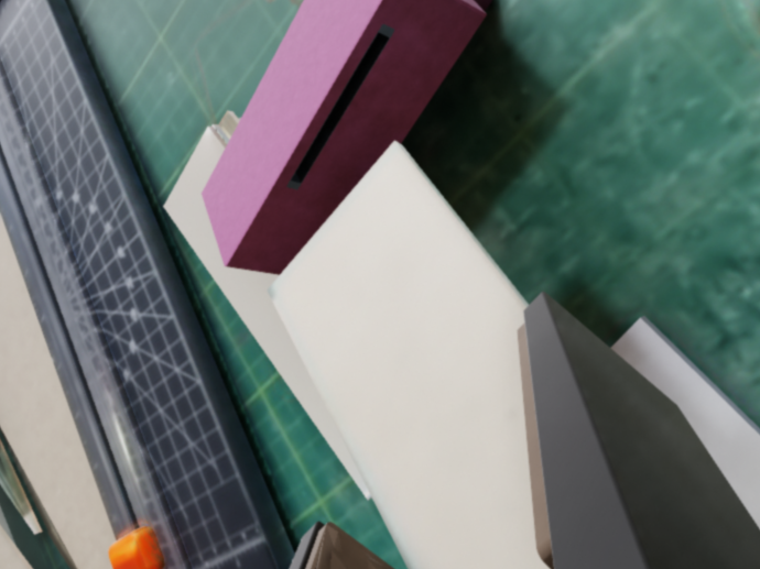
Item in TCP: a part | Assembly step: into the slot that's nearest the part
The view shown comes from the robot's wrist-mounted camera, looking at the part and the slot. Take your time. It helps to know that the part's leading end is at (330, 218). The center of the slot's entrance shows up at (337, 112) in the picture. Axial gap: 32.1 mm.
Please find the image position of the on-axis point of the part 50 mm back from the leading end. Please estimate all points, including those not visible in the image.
(451, 407)

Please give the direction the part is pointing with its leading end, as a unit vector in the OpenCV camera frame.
[-0.49, -0.65, 0.58]

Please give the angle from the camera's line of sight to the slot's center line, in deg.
38 degrees

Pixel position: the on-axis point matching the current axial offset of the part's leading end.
(385, 198)

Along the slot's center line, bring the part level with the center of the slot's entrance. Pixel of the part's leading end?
(287, 128)

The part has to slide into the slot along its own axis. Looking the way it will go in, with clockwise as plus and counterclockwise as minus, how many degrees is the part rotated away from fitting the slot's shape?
+11°

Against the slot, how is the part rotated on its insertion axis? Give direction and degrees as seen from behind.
Clockwise 11°
